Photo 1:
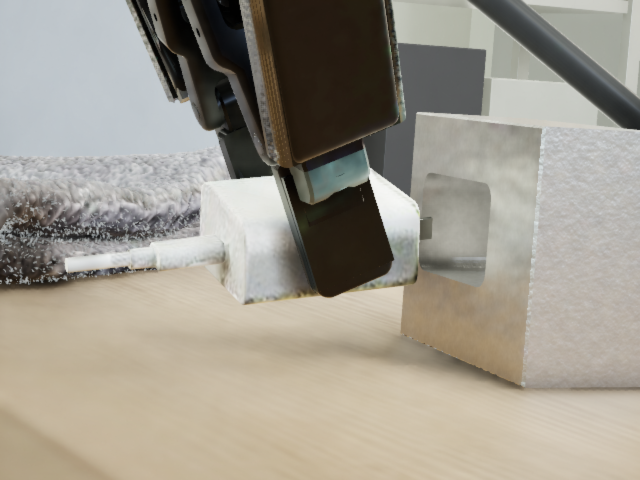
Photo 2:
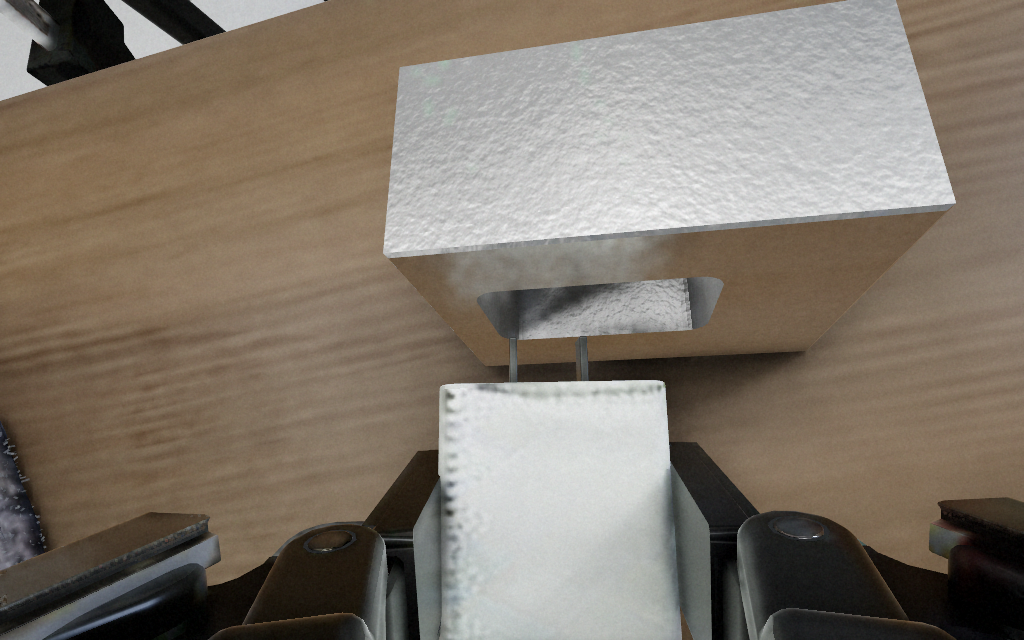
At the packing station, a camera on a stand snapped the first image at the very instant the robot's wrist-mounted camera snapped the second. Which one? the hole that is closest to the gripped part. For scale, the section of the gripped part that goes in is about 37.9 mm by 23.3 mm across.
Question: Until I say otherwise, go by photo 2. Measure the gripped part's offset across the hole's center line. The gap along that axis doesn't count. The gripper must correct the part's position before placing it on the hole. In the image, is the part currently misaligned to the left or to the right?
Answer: To the left
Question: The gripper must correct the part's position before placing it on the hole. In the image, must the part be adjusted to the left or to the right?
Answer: To the right
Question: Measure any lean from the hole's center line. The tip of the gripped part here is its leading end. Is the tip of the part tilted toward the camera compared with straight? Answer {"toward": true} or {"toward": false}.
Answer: {"toward": true}
